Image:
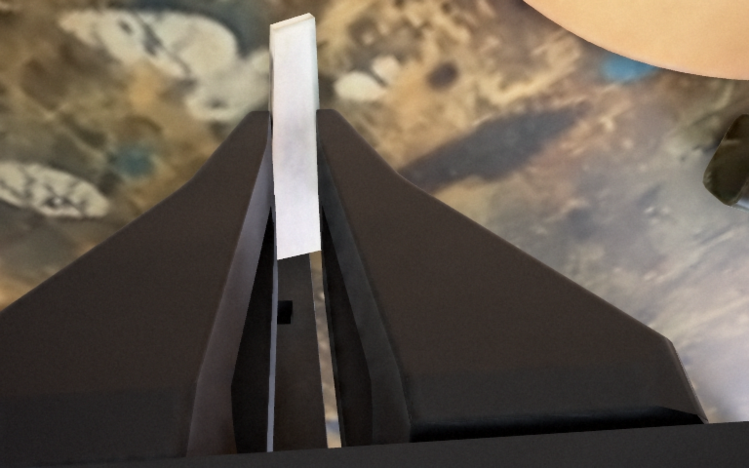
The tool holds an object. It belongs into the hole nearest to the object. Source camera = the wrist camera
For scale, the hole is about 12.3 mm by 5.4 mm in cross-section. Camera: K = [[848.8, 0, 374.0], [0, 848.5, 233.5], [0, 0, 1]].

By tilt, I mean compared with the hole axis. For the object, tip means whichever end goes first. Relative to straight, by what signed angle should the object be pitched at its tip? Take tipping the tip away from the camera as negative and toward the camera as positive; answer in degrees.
-13°
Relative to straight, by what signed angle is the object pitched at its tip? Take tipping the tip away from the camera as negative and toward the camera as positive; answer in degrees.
+13°
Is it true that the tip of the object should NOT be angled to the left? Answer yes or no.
no
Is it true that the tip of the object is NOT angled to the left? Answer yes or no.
yes
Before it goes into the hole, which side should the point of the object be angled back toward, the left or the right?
It should be angled back toward the left.
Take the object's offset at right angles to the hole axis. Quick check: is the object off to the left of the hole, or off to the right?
It's off to the right.
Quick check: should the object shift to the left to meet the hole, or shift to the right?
It should shift to the left.
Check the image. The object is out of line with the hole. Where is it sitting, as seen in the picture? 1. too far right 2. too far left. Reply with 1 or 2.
1
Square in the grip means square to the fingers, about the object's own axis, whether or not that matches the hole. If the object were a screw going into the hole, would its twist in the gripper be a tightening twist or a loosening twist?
It would be a loosening twist of 17 degrees.
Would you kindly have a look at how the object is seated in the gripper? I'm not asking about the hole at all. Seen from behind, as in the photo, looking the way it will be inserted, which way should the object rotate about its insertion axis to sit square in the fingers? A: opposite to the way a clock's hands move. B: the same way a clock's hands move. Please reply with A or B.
B
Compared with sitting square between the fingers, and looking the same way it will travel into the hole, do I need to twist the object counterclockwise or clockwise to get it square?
clockwise
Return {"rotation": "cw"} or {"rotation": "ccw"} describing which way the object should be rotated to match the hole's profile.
{"rotation": "cw"}
